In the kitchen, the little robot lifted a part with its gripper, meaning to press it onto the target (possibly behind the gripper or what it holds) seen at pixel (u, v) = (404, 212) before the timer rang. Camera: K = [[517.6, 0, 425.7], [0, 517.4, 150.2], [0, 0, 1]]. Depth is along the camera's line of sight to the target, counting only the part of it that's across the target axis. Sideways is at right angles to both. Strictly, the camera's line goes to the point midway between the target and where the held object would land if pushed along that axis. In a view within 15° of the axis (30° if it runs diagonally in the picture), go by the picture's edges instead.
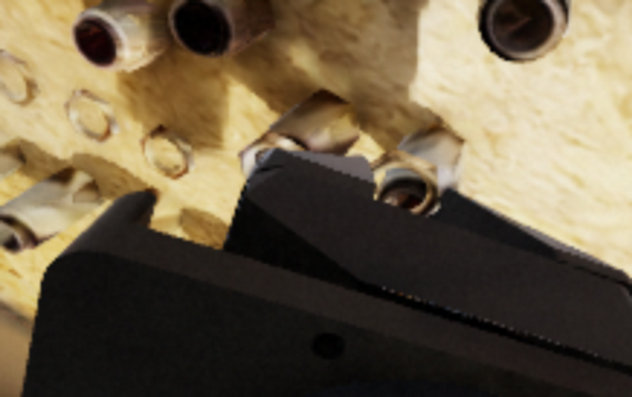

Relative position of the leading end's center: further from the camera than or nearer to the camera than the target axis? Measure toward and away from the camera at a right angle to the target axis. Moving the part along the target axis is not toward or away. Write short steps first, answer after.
Leading end at (398, 187), target at (404, 212)
Gap along the axis ≈ 3.8 mm
Pushed straight on, it lands at (402, 181)
Its miss has a component of 25.8 px nearer to the camera
Scale that way ≈ 2.42 px/mm
Offset = 25.8 / 2.42 = 10.7 mm
Final answer: nearer

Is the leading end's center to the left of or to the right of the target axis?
left

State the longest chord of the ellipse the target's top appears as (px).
63 px

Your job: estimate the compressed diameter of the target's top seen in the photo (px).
50 px

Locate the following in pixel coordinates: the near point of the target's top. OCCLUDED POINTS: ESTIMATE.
(417, 190)

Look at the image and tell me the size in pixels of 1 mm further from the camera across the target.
2.3

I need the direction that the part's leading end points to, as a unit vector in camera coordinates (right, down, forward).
[-0.01, -0.47, 0.88]

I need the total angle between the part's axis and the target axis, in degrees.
16°
